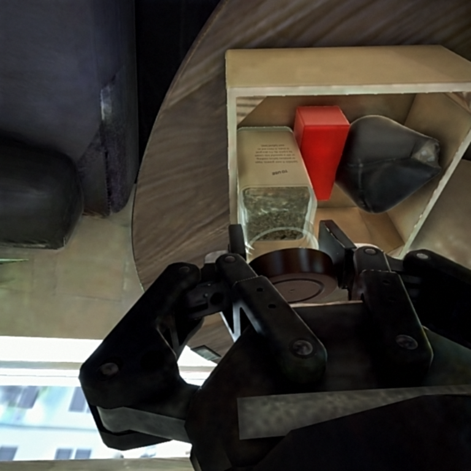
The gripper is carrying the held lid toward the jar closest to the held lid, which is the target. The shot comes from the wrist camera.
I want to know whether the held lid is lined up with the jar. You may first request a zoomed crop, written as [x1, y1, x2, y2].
[210, 210, 350, 350]
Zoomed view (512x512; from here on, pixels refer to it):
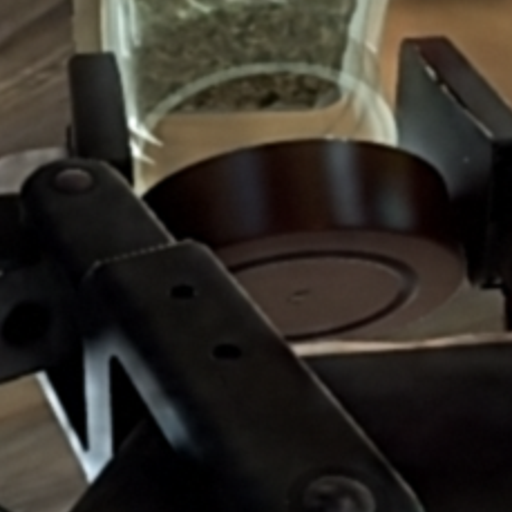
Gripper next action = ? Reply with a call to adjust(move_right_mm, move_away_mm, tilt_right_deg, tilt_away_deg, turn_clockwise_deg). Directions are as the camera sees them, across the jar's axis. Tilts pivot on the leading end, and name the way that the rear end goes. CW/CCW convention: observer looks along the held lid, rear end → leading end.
adjust(-1.5, -2.8, 2, -12, 0)
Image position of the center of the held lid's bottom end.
(283, 216)
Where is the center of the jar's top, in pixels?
(261, 158)
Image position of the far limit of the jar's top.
(277, 238)
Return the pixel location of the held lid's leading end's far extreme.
(295, 277)
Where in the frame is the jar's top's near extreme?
(242, 64)
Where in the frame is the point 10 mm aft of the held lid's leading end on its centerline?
(294, 284)
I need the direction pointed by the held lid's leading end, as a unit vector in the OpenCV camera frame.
[-0.05, -0.84, 0.54]
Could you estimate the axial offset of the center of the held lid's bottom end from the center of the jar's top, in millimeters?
8.8 mm
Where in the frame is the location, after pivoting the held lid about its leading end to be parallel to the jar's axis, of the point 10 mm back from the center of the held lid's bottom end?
(295, 276)
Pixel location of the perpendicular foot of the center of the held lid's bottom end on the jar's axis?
(270, 206)
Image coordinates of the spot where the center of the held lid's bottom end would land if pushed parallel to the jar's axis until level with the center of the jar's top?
(274, 169)
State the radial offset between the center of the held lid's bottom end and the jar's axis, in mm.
3.1 mm
